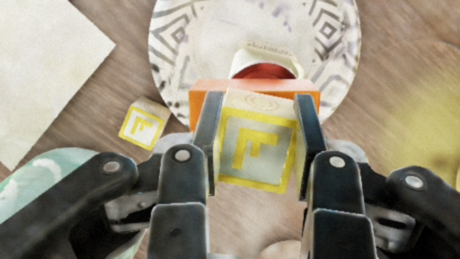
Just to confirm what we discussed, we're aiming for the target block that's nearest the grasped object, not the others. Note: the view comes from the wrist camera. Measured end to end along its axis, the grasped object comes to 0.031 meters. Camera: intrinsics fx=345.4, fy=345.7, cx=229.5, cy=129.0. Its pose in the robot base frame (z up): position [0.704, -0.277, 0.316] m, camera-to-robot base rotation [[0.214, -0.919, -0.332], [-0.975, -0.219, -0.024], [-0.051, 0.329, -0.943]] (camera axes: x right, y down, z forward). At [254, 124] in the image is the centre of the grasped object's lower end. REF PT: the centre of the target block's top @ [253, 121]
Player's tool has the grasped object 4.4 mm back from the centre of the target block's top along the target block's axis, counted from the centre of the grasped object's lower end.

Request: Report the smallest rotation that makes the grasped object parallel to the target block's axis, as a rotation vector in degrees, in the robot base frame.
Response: [1, 1, 0]
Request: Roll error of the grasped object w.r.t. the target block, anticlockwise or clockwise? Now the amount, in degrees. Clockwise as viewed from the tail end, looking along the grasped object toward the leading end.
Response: 11° clockwise
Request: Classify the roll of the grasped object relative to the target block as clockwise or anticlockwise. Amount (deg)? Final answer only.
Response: 11° clockwise
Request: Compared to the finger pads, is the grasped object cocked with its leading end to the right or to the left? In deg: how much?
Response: 0°
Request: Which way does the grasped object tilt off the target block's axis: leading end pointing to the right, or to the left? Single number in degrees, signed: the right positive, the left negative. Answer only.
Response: 1
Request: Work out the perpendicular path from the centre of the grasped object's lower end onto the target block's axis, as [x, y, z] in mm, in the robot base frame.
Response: [-0.2, 0.3, 0.0]
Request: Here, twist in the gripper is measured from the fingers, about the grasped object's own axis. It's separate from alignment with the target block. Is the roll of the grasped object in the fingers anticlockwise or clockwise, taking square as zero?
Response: clockwise
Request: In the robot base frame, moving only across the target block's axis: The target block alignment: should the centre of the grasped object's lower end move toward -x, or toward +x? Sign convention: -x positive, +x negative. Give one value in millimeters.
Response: 0.2
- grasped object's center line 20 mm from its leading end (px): [254, 140]
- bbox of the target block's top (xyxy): [187, 90, 321, 151]
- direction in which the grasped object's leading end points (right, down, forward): [0.06, -0.34, 0.94]
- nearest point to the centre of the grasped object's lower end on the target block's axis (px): [253, 124]
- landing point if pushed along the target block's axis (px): [253, 121]
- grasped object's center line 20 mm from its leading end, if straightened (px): [254, 140]
